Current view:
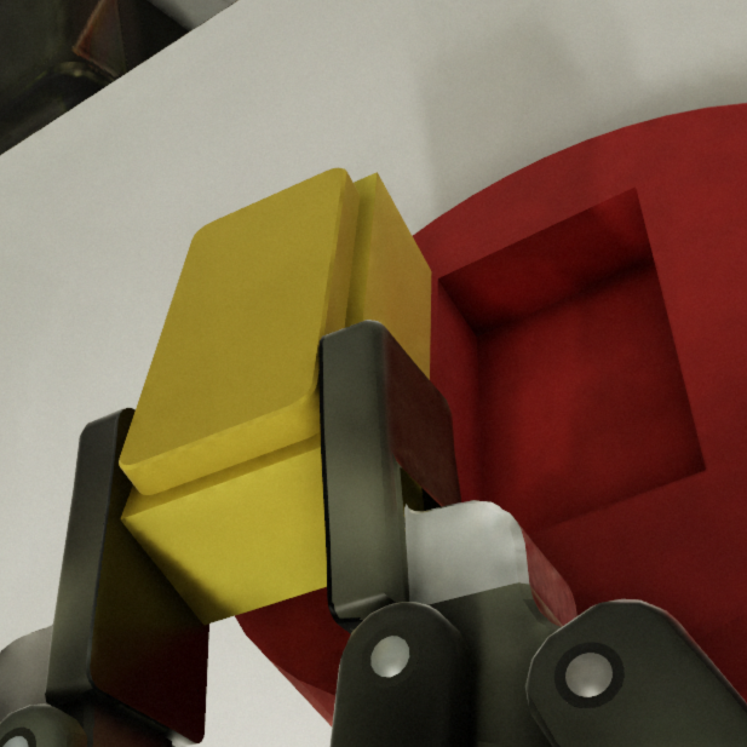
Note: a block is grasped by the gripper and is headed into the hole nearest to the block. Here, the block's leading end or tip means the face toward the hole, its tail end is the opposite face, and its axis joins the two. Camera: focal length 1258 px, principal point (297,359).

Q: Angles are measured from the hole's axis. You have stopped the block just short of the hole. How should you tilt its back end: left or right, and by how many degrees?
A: Left, 5°
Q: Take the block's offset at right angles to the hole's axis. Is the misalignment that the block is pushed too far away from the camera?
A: No
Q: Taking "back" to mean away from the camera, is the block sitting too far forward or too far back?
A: too far forward
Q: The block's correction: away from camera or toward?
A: Away from the camera.
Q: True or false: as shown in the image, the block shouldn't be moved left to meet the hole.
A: True
